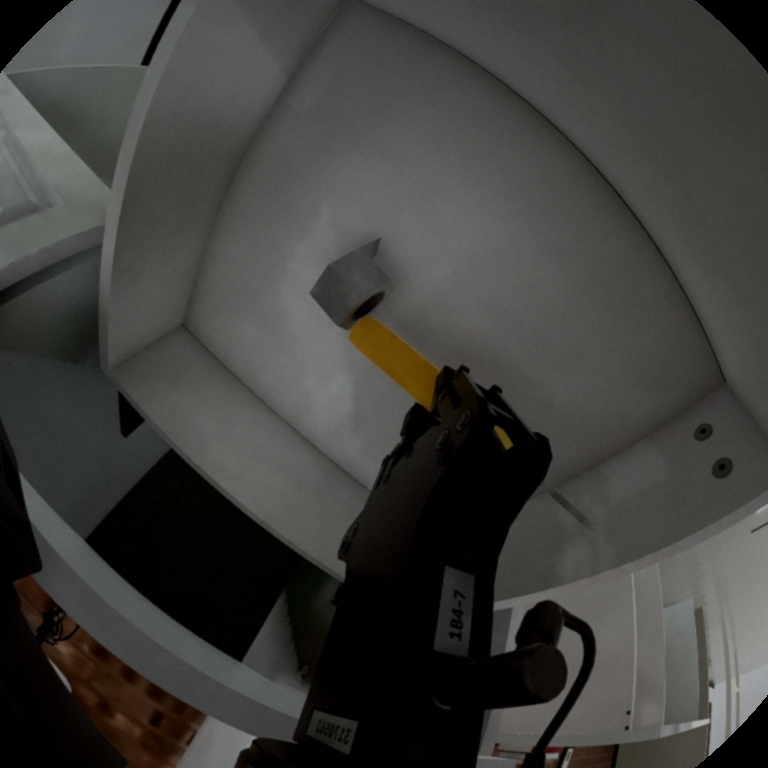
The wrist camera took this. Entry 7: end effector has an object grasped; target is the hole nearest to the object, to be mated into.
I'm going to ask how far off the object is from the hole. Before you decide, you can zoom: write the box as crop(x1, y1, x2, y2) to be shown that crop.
crop(330, 250, 500, 420)
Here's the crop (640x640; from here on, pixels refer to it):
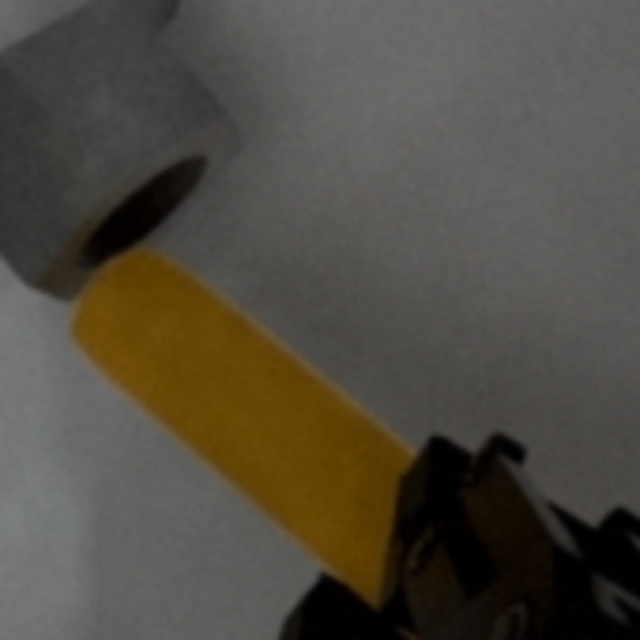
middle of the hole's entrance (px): (142, 213)
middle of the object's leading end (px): (99, 284)
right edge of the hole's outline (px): (207, 158)
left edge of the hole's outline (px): (78, 268)
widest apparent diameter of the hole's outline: 168 px
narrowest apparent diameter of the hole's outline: 42 px
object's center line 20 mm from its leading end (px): (213, 378)
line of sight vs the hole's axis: 75.4 deg
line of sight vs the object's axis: 73.6 deg
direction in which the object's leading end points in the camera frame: [-0.76, -0.64, 0.11]
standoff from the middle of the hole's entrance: 3.4 mm
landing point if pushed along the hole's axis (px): (83, 265)
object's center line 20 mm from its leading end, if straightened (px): (196, 397)

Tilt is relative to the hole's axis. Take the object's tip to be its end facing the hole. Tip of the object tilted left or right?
Left

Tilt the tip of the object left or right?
Right
